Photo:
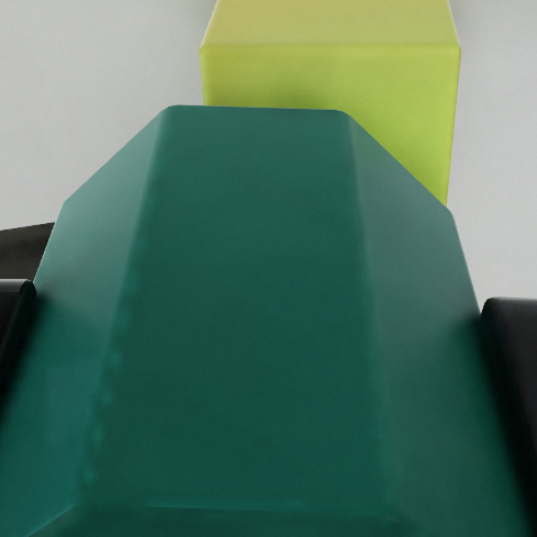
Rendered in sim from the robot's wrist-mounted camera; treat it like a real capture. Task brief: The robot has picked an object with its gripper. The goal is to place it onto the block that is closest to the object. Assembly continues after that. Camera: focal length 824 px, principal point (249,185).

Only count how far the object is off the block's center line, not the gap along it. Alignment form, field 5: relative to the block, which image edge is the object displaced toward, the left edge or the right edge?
Left edge
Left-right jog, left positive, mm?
-6.3 mm
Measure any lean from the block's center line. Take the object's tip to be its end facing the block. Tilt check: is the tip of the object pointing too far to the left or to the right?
left
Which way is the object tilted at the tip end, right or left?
Left
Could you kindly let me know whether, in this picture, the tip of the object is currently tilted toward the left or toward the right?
The tip is tilted toward the left.
